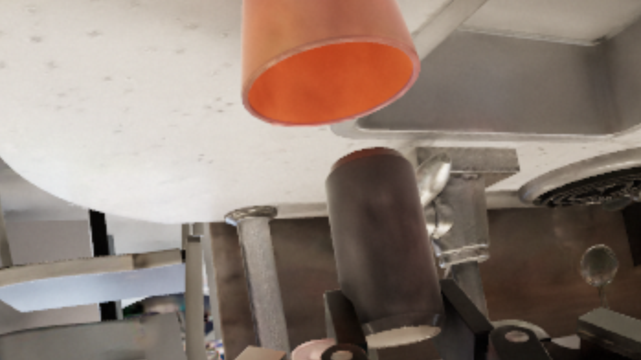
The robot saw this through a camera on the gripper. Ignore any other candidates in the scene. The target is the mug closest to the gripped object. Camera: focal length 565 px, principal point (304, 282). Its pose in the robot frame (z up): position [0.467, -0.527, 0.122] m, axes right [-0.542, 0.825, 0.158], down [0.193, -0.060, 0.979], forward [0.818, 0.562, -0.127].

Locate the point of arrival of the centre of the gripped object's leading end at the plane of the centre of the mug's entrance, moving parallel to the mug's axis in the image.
(352, 86)

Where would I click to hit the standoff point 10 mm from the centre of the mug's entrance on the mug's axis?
(335, 119)

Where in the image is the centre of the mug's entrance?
(330, 89)

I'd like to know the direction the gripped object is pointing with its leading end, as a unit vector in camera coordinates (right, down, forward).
[-0.13, -0.94, 0.32]

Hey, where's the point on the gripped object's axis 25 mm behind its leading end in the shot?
(380, 241)

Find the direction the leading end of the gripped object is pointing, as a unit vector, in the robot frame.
[0.15, 0.13, -0.98]

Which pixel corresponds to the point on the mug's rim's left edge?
(250, 107)

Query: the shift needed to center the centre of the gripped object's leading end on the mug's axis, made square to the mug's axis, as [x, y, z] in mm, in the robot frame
[4.0, -5.6, 0.0]

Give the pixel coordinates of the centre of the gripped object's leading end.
(366, 167)

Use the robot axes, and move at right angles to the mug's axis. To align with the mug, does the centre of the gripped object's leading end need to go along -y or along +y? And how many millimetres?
5.6 mm -y

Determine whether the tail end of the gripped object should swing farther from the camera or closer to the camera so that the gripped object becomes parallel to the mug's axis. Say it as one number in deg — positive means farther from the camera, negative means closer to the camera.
11

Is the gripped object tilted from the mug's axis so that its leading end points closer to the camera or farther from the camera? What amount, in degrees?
11° farther

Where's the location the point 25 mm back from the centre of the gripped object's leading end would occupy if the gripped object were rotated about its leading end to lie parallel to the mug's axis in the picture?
(380, 245)
